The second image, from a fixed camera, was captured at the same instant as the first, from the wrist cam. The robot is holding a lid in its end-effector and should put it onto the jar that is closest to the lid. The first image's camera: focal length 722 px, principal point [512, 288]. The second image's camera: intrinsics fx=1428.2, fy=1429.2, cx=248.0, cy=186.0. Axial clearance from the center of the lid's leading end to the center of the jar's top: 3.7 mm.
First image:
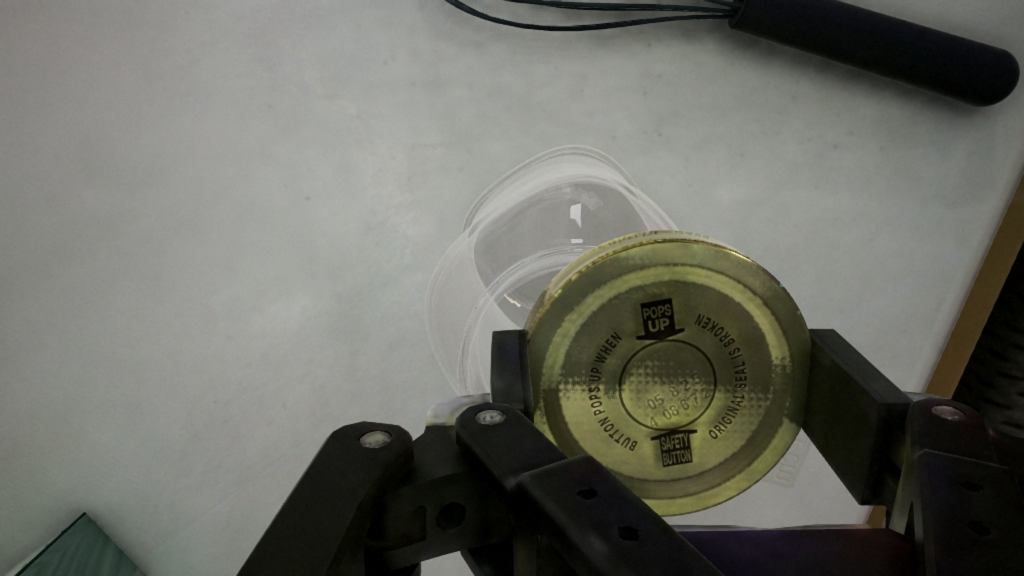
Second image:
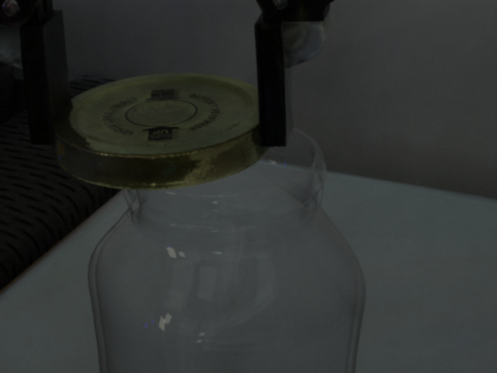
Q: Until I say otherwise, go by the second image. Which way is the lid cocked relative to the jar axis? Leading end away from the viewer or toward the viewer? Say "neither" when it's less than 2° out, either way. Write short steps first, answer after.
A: Leading end at [165, 144]
10 mm back along its center line: [162, 113]
If it were straight, that would be at [164, 113]
The difference has a component of 0.1 px away from the viewer
At about 1.28 px/mm, that's 0.1 / 1.28 = 0.1 mm
Its back end leans asin(0.1 / 10) = 1° that way, so its leading end points toward the viewer
Answer: neither

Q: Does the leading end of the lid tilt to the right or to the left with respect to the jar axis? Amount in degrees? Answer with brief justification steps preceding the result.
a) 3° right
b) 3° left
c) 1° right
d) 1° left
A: Leading end at [165, 144]
10 mm back along its center line: [162, 113]
If it were straight, that would be at [164, 113]
The difference has a component of 1.9 px to the left
At about 3.37 px/mm, that's 1.9 / 3.37 = 0.6 mm
Its back end leans asin(0.6 / 10) = 3° that way, so its leading end points to the right
Answer: a

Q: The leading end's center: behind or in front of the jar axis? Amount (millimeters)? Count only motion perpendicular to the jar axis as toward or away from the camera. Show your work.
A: The second image: leading end at [165, 144], jar at [222, 152]
The first image: leading end at [656, 368], jar at [582, 380]
Let g be the gap along the axis, d the offset away from the second image's camera, and s the offset to the right in the second image
s ≈ -17.4 mm
In the second image it looks 2.6 mm out along the axis: 0.91 g + 0.41 d + 0.01 s = 2.6
In the first image it looks -0.3 mm out along the axis: 0.38 g + 0.92 d + 0.02 s = -0.3
Solving: g = 3.7 mm, d = -1.5 mm
Answer: In front, 1.5 mm

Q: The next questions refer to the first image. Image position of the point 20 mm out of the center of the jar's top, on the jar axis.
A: [588, 415]

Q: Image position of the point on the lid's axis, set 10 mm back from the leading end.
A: [666, 385]

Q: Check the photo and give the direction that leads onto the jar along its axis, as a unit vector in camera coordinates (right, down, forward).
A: [0.04, -0.26, 0.97]

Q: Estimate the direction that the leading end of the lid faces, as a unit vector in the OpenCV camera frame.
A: [-0.02, -0.26, 0.97]

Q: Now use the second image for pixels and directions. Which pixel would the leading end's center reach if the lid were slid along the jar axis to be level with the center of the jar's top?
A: [165, 155]

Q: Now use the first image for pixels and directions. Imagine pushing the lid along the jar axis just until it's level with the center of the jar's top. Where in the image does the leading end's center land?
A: [654, 362]
